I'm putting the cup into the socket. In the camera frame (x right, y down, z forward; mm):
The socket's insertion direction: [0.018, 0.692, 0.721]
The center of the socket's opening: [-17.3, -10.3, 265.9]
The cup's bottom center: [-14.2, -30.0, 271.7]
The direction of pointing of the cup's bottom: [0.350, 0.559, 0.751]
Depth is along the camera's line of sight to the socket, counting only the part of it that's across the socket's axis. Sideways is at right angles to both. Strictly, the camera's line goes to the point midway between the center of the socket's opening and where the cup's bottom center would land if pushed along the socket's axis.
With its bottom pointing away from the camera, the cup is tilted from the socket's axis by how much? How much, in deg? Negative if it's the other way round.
5.2

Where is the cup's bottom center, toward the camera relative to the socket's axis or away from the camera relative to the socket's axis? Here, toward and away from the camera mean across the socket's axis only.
away

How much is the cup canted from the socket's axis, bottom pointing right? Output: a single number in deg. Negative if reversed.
20.0

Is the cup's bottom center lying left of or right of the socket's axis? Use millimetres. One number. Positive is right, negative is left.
5.0
